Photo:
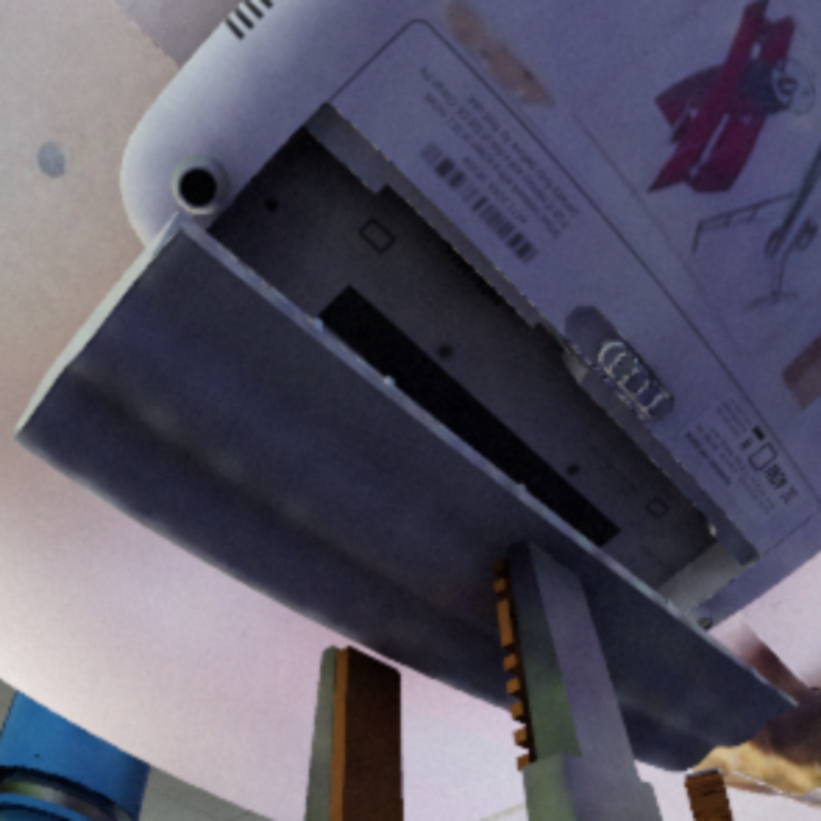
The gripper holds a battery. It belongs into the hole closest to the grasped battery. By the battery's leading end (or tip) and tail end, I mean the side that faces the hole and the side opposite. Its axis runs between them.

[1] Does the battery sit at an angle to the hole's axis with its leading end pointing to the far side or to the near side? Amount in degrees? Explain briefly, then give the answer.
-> If it were straight, the battery would be seen about 47° from end-on
It's seen about 54° from end-on
Its tail end leans 54 - 47 = 7° to the far side, so its leading end points to the near side
Answer: near side, 7°
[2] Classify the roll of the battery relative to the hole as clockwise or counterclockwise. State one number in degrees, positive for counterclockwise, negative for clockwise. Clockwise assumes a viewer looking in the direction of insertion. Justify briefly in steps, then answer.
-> Across its leading end, its midline runs from [443, 622] to [588, 537]
Matched to the hole, that would run from [444, 622] to [587, 537]
So it's rolled about 1° clockwise
Answer: -1
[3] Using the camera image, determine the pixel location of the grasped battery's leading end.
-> [512, 583]
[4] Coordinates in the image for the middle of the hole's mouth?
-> [535, 438]
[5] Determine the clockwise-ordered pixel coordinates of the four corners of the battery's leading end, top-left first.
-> [180, 207], [755, 667], [647, 723], [47, 371]
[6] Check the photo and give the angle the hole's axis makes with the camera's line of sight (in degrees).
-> 36°
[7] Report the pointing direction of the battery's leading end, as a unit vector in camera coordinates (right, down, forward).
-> [-0.07, -0.57, 0.82]
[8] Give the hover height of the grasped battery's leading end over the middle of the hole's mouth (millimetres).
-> 51.2 mm
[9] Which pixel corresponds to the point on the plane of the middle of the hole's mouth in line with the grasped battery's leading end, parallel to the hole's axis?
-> [484, 449]
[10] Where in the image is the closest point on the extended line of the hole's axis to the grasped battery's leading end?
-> [577, 569]
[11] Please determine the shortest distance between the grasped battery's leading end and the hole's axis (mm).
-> 14.3 mm
